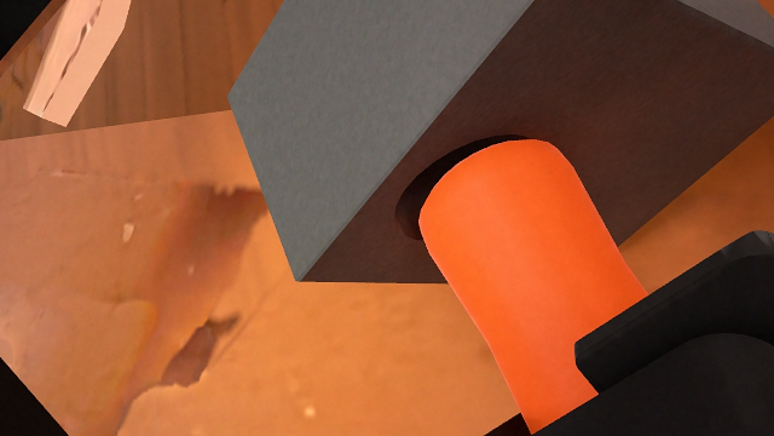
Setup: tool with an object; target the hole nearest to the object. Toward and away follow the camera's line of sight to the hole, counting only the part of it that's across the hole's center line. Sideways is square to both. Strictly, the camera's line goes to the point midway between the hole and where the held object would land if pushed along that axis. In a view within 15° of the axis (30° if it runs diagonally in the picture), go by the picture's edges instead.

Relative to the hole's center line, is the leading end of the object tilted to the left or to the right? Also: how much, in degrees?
1.2° left
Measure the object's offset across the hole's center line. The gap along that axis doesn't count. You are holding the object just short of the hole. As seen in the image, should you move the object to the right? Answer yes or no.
No
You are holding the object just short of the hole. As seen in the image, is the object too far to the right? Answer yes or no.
Yes
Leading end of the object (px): (486, 187)
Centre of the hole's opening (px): (470, 191)
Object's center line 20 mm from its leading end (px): (531, 263)
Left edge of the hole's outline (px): (398, 230)
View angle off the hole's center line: 60.7°
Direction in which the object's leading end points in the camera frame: [-0.38, -0.77, 0.52]
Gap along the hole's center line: 1 mm
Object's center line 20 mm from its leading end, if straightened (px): (529, 264)
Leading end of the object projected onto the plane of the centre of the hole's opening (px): (483, 182)
